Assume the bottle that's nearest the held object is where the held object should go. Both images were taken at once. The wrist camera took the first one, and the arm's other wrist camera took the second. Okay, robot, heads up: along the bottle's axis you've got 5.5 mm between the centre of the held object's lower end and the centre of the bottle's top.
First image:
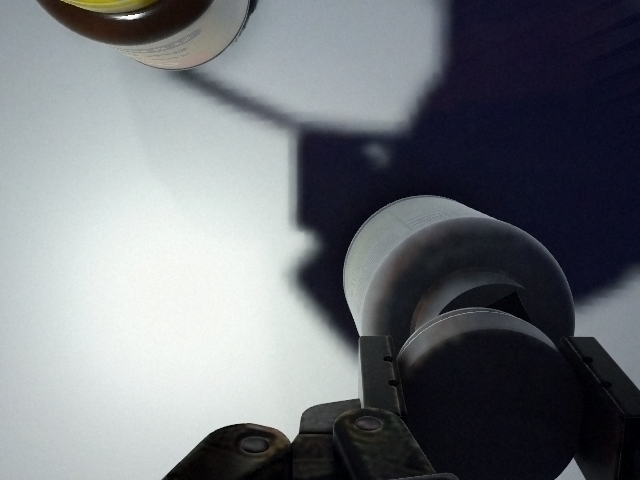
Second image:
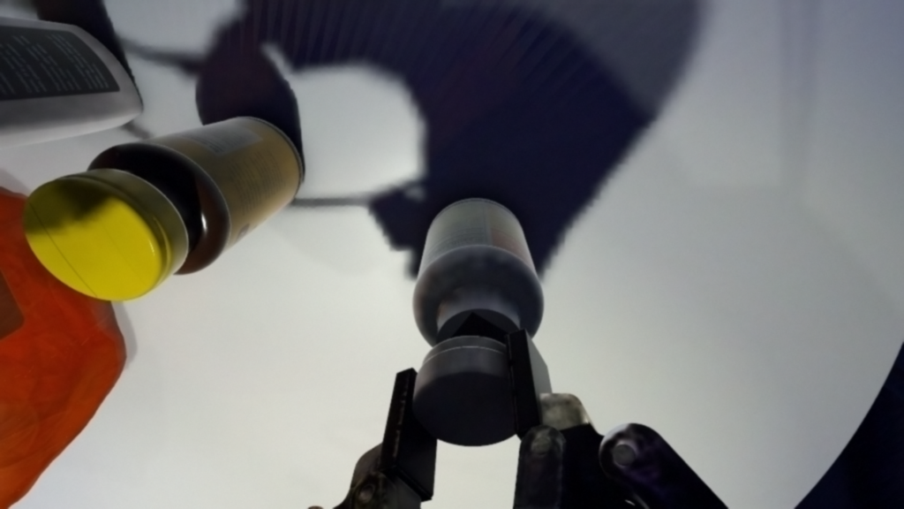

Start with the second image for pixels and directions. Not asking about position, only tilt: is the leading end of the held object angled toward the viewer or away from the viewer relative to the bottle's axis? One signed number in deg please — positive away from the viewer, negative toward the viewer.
-7
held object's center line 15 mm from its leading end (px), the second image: (471, 407)
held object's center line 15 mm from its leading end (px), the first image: (486, 417)
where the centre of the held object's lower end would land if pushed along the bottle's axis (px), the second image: (470, 362)
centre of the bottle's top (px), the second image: (479, 345)
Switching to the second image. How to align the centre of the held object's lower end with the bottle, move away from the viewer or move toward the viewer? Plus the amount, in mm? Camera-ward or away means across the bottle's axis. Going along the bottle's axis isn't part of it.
toward, 8 mm
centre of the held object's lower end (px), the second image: (471, 372)
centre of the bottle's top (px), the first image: (494, 352)
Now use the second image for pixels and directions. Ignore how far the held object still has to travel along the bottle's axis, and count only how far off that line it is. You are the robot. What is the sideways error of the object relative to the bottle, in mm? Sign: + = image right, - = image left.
-3 mm
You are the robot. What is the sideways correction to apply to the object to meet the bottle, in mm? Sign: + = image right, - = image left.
+3 mm
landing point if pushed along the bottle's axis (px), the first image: (466, 376)
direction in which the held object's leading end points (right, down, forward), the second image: [0.04, -0.54, 0.84]
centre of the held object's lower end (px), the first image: (472, 384)
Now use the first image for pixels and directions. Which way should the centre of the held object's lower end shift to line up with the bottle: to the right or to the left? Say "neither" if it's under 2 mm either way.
right
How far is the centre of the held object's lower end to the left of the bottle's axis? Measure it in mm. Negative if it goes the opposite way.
6
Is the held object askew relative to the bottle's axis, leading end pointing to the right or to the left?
right
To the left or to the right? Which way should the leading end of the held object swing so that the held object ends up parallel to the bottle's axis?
left
